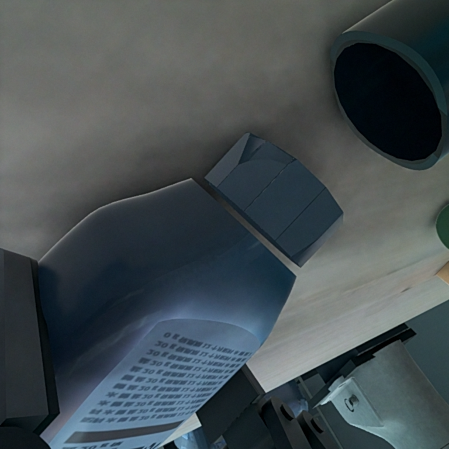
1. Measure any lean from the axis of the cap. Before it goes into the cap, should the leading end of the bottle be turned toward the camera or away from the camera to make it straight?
toward
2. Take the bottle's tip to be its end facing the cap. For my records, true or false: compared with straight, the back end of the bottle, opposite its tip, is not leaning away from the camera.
True
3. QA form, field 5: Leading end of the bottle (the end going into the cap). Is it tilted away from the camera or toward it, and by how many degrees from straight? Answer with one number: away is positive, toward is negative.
4°
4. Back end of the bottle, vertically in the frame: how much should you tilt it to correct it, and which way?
9°, up
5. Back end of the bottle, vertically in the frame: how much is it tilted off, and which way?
9°, down
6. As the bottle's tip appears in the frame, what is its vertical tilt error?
Tip tilted up
